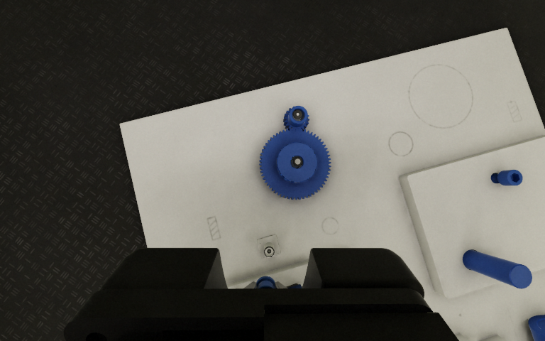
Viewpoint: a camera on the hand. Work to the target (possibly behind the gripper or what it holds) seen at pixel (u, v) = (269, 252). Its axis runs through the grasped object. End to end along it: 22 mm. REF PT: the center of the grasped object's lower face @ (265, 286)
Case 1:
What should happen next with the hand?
Move the grasped object 3.5 mm right and 17.3 mm to the near side. Then push it straight on.
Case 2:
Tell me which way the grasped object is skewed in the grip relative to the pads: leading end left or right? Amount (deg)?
Hard to tell from this view: probably between 37 degrees left and 21 degrees right. I'd look again from closer, or from another side.
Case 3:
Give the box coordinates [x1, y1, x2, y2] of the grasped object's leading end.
[255, 275, 276, 297]
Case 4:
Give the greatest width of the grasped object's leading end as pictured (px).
22 px
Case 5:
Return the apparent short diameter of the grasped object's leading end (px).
21 px
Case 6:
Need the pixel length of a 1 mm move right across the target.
1.2
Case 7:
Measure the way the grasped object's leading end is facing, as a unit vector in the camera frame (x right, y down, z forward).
[-0.03, 0.10, 0.99]
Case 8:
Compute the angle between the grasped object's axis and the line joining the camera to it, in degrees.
22 degrees
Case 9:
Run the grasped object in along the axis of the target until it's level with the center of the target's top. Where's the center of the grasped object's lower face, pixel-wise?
(265, 274)
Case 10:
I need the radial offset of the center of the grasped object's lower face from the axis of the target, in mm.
17.7 mm
